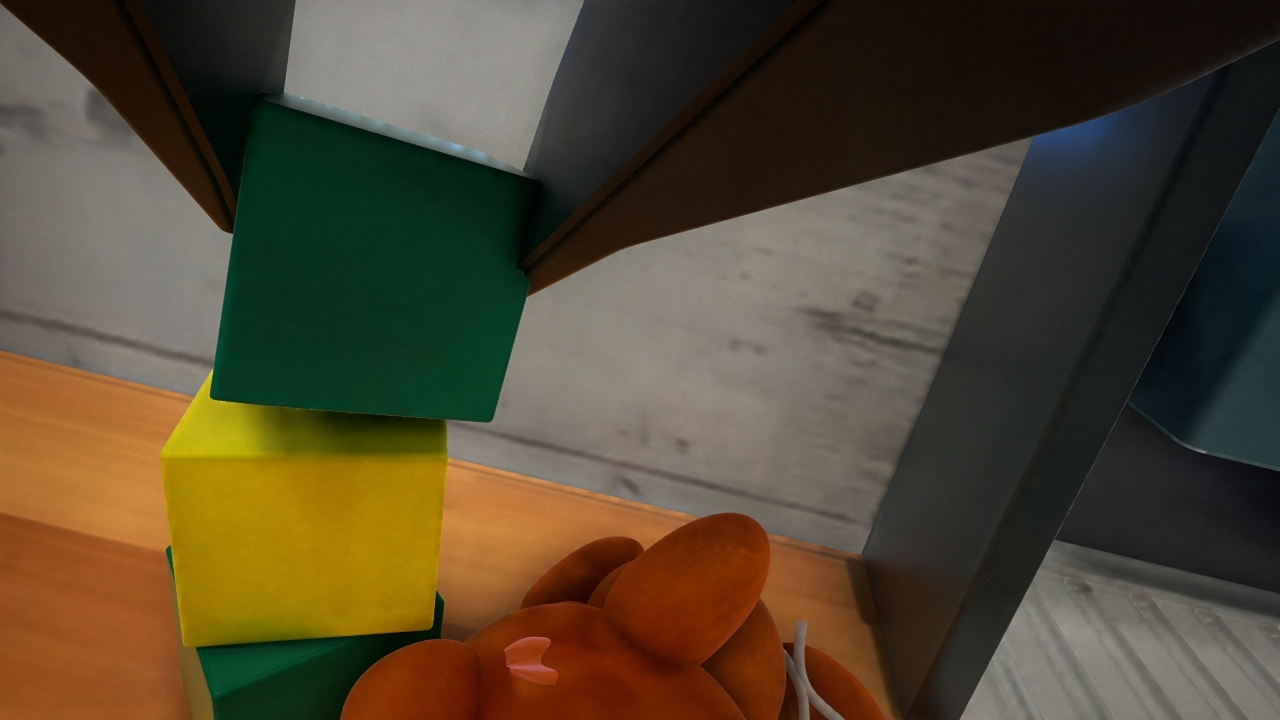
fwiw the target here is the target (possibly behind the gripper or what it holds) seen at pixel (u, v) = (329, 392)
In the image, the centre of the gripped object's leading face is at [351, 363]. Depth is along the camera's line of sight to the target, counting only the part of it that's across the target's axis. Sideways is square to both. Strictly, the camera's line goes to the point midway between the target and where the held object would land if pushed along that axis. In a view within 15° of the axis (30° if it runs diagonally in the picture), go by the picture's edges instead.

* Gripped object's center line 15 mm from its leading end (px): [375, 249]
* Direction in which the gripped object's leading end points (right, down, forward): [-0.30, 0.92, 0.26]
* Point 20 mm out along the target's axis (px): [329, 244]
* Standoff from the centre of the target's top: 5 mm
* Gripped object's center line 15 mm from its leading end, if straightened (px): [353, 249]
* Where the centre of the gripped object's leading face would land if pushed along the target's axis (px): [350, 400]
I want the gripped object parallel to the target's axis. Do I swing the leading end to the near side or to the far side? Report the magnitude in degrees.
5° to the far side
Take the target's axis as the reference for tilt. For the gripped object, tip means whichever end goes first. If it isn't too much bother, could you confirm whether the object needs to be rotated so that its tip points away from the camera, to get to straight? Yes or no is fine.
Yes
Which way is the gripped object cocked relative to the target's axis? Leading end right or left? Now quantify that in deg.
9° left
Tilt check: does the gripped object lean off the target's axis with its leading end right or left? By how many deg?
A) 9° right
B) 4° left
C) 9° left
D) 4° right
C
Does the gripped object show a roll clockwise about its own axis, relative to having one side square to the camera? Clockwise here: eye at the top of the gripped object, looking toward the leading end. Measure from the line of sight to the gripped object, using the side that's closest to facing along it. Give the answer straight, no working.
No
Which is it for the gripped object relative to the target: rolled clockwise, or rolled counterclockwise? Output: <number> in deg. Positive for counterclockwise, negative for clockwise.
11
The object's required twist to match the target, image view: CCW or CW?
CW
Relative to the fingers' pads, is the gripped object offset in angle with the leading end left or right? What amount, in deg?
2° right
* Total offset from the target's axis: 3 mm
